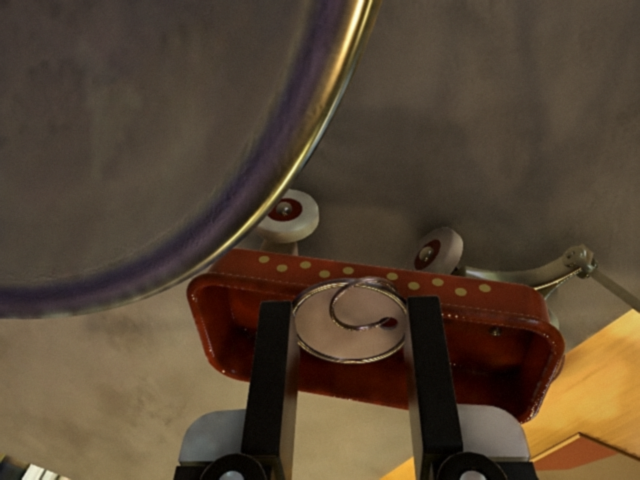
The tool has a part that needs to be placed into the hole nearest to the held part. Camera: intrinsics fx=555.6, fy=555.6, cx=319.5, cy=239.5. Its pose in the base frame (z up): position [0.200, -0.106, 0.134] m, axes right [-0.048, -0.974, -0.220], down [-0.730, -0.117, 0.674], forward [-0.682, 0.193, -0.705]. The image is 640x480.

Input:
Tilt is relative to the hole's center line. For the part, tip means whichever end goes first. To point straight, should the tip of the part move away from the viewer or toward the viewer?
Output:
toward
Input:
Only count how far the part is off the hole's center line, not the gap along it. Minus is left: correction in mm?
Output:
4.3 mm
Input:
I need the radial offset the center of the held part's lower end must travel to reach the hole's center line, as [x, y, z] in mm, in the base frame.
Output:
[-27.2, -0.8, 0.0]
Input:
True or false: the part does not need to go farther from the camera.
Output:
False
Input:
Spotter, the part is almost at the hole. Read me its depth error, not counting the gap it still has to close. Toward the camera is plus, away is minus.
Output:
+26.9 mm
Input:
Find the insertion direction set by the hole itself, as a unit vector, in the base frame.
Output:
[0.00, 0.00, -1.00]
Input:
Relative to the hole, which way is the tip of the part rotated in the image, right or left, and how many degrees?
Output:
Left, 10.7 degrees
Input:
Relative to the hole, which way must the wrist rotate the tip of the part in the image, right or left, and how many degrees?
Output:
Right, 10.7 degrees
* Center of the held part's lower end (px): [353, 316]
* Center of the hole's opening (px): [361, 357]
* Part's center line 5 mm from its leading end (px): [353, 333]
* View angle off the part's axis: 50.5°
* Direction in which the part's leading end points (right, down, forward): [0.03, -0.68, 0.73]
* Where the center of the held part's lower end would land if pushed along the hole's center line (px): [359, 293]
